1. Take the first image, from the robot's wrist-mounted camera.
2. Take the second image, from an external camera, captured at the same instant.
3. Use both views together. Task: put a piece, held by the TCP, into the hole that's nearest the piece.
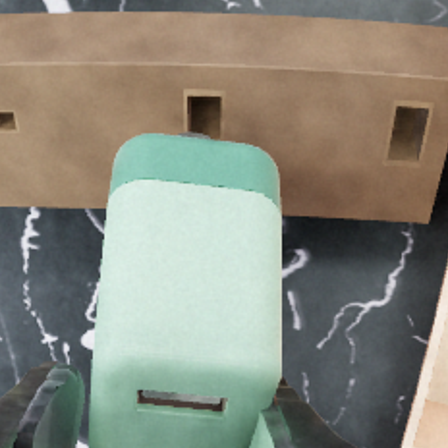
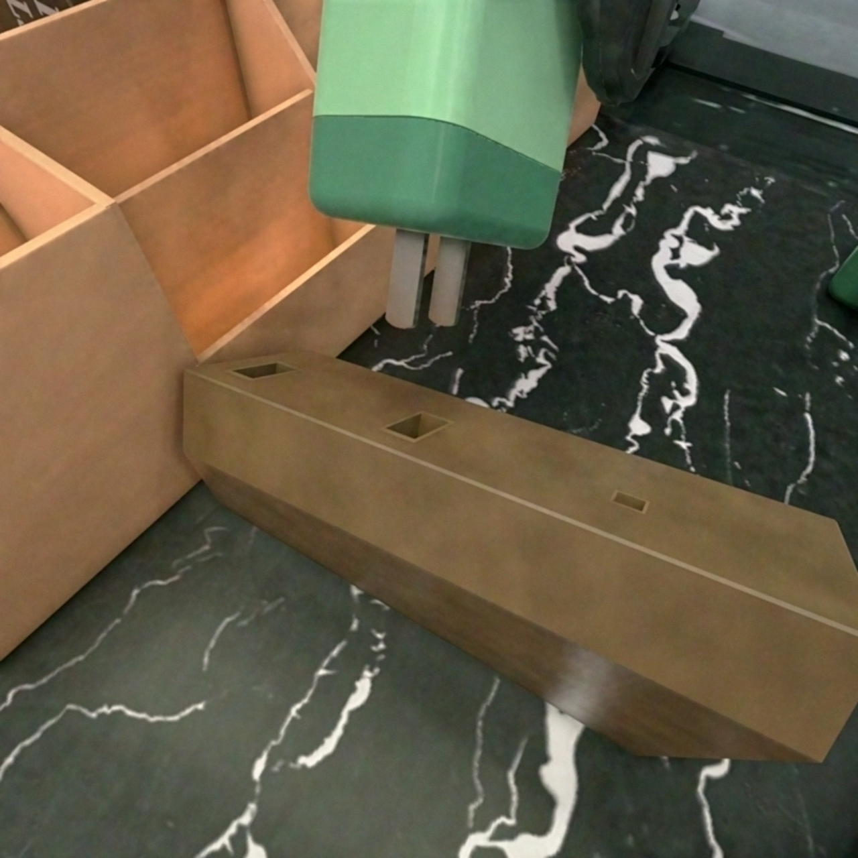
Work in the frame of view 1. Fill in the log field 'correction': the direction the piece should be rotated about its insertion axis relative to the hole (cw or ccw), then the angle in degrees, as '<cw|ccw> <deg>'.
ccw 8
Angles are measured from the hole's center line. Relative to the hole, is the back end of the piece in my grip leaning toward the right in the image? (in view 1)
Yes
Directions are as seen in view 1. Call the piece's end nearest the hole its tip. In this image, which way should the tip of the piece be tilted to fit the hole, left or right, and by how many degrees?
Right, 2 degrees
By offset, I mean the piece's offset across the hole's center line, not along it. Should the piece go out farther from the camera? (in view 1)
Yes
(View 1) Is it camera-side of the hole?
Yes.
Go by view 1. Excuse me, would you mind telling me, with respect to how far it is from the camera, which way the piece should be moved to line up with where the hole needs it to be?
Farther from the camera
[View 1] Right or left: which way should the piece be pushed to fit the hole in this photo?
It should be pushed to the right.
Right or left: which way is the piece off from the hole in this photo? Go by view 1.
It's off to the left.
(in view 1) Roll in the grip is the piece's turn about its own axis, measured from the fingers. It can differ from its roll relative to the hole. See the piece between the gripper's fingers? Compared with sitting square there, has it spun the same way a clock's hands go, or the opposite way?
It has spun the same way as a clock's hands, by 6°.
